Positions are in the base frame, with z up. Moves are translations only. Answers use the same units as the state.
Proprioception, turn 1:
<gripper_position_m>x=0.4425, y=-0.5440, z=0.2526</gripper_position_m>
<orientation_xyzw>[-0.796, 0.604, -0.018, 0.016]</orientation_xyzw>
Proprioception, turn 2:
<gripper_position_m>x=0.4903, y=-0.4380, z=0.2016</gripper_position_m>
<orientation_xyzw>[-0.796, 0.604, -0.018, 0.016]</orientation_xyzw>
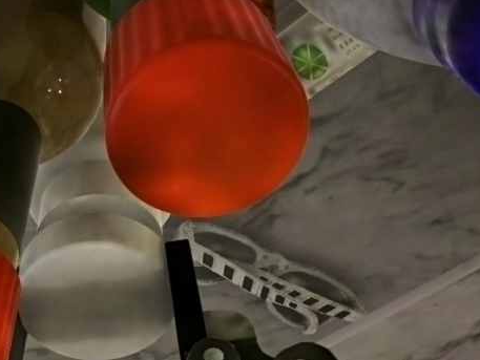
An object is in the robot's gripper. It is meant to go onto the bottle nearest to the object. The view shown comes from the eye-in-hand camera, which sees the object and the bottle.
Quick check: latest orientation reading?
[-0.796, 0.604, -0.018, 0.016]
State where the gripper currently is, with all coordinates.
x=0.4903, y=-0.4380, z=0.2016
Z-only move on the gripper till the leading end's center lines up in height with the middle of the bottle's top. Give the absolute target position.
x=0.4903, y=-0.4380, z=0.1913
